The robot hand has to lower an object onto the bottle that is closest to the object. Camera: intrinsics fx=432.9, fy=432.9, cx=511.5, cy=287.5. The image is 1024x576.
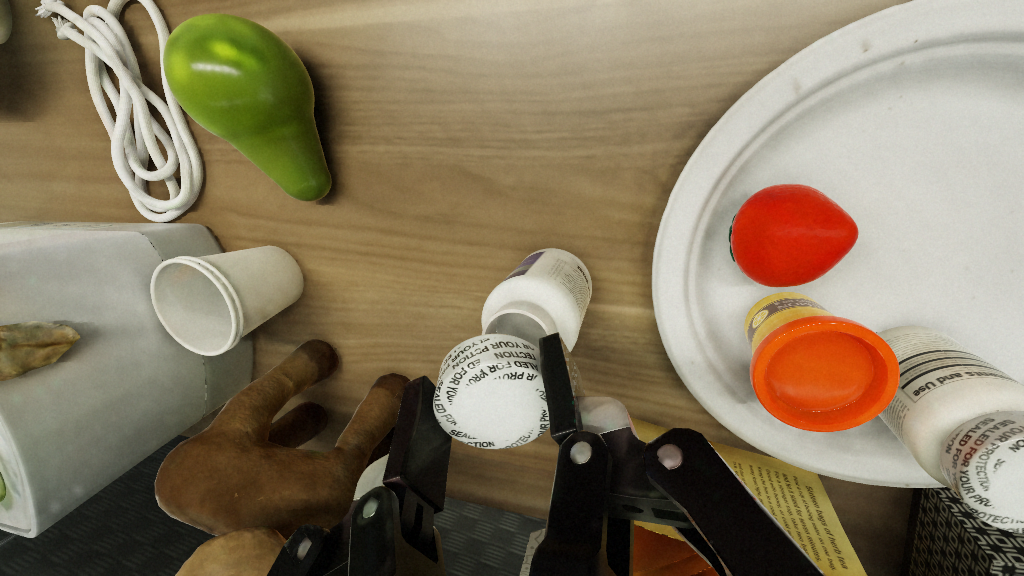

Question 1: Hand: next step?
Swing the object's rear end 17° to the left and 14° toward the top of the picture, pivoting on its leading end. Shift the object 1.3 mm to the left and 4.1 mm toward the bottom of the picture. Then slide it straight on.
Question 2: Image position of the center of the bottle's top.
[516, 344]
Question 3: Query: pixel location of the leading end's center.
[495, 374]
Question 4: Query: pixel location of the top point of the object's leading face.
[494, 330]
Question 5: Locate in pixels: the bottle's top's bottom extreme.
[516, 377]
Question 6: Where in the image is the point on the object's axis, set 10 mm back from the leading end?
[494, 395]
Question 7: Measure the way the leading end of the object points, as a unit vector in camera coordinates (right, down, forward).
[-0.02, -0.54, 0.84]
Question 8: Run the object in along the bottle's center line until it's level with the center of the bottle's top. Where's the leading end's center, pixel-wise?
[519, 335]
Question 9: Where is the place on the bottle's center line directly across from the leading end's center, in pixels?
[491, 384]
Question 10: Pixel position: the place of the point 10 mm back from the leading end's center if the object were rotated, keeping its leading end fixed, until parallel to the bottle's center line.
[485, 389]
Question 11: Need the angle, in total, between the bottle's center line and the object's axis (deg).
22
